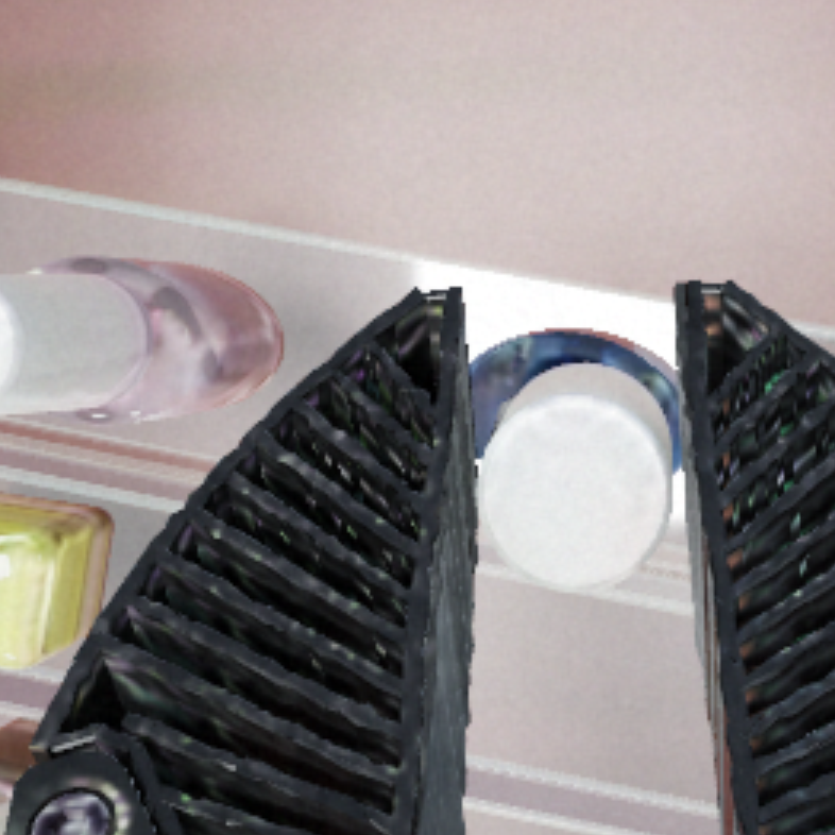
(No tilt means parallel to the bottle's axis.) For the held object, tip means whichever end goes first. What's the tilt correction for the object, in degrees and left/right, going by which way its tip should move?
2° right
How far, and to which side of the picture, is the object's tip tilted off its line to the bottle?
2° to the left
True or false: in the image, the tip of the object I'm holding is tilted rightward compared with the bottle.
False
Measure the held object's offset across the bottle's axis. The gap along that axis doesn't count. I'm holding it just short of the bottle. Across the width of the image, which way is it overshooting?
To the right.
